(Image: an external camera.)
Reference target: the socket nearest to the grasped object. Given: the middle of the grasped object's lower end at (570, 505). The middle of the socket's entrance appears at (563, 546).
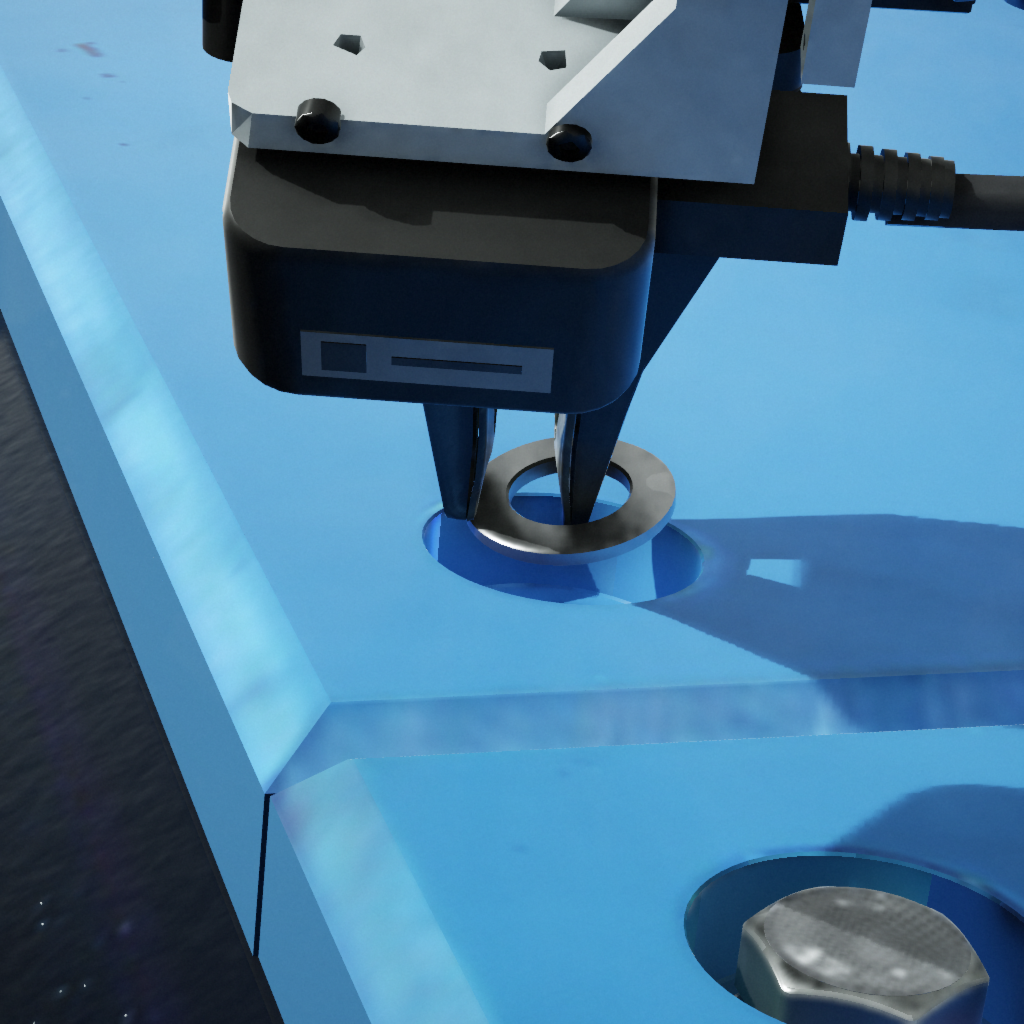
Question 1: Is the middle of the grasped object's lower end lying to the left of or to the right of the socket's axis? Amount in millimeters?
0 mm
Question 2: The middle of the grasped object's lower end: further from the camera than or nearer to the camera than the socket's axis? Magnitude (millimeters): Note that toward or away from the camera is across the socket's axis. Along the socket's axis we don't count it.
0 mm
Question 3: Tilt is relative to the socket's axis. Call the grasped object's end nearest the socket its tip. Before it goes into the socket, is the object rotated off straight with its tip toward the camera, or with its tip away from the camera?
It's rotated with its tip away from the camera.
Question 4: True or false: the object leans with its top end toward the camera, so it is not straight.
True
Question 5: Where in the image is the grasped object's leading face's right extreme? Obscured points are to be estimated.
(676, 503)
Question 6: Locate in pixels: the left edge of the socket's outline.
(423, 530)
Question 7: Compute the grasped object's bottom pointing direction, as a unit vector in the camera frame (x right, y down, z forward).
[0.08, 0.83, 0.56]
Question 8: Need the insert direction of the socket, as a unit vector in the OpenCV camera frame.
[-0.10, 0.92, 0.37]
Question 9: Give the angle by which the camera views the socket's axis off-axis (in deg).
68
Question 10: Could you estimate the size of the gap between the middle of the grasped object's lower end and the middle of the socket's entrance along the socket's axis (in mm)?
6
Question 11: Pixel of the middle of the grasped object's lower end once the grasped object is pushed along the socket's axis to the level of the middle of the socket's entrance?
(565, 547)
